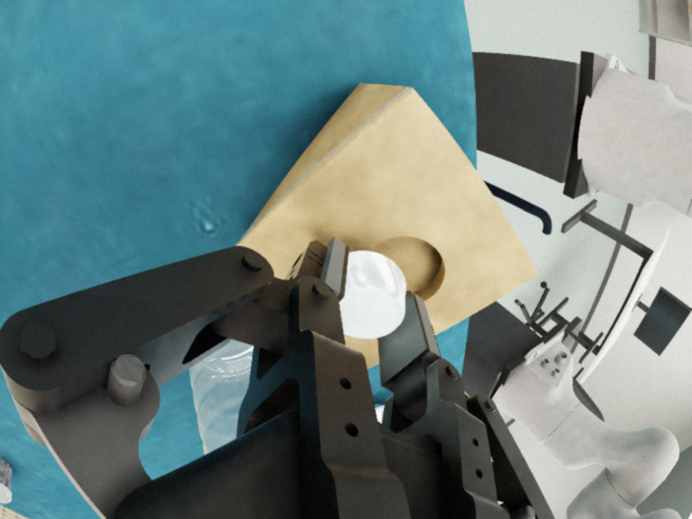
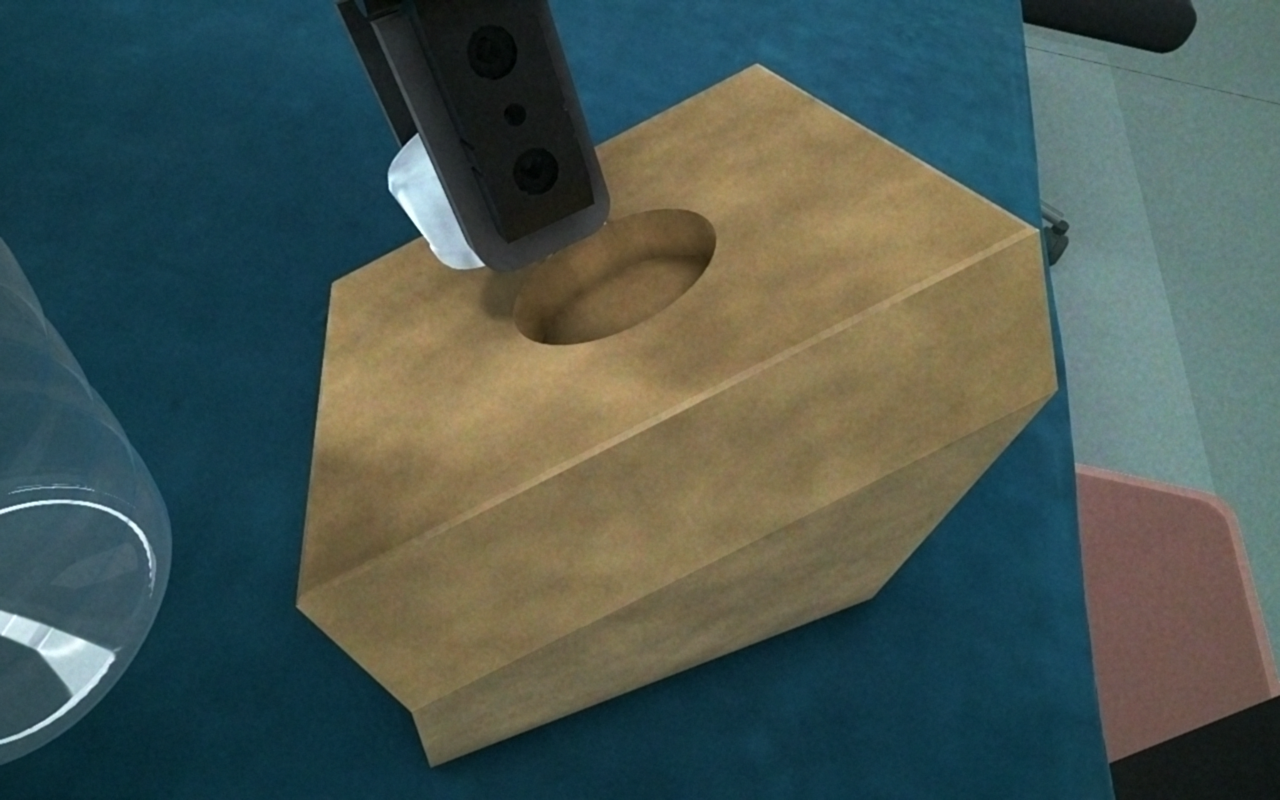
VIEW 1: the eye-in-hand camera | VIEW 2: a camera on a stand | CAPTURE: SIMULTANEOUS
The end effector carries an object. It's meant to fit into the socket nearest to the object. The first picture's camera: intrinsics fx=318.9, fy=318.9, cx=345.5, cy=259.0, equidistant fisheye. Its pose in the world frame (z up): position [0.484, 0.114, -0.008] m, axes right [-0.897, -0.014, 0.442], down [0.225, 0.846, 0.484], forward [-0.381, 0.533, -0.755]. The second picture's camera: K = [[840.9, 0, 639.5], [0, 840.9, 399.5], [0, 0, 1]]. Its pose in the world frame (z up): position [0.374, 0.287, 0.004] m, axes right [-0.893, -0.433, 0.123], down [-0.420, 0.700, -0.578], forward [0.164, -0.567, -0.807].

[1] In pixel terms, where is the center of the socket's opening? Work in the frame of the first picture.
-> (403, 274)
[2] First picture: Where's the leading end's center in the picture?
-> (366, 283)
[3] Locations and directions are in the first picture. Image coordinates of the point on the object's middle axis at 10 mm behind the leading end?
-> (362, 300)
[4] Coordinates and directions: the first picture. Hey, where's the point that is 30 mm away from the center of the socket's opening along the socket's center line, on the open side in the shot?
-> (405, 320)
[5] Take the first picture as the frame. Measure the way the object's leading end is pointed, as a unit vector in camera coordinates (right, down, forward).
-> [0.18, -0.57, 0.80]
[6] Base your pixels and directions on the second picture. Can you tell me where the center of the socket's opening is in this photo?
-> (611, 272)
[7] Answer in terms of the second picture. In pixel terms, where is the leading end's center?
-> (517, 209)
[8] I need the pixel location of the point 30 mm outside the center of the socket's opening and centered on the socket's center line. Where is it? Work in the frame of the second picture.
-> (531, 110)
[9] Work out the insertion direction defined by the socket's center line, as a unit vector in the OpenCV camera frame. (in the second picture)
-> [0.38, 0.71, 0.59]
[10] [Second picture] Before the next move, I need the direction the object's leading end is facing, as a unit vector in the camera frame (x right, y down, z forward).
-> [0.46, 0.67, 0.59]
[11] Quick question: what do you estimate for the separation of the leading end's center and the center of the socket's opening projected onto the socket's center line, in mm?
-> 12.5
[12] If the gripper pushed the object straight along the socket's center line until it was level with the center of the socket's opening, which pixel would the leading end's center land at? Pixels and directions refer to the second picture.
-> (549, 267)
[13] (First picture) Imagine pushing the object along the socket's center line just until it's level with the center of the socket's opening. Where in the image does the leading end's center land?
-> (367, 266)
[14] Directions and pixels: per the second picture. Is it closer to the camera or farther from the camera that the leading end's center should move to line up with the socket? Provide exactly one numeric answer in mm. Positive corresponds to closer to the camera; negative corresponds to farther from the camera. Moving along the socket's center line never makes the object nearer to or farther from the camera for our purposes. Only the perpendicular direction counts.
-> 12.9
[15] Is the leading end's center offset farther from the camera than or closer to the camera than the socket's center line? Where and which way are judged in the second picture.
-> farther
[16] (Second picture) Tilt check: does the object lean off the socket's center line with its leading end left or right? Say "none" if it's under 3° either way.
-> right
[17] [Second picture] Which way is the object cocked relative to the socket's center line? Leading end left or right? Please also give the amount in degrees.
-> 5° right
